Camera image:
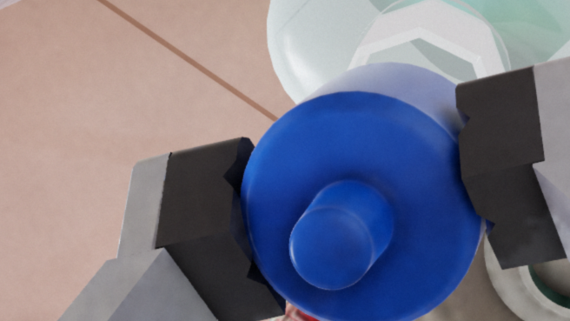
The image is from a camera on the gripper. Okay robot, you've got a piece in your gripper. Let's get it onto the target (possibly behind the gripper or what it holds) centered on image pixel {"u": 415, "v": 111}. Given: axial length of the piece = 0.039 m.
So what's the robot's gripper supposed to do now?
Tilt the piece's tail end 4.9 degrees right and 3.1 degrees to the far side, pivoting on its leading end. Shift the piece 6 mm to the near side. Then slide it straight on.
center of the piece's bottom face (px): [393, 167]
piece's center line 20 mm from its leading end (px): [363, 206]
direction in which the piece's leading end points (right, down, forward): [0.19, -0.19, 0.96]
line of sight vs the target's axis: 17.0 degrees
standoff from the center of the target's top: 7 mm
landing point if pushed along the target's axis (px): [399, 152]
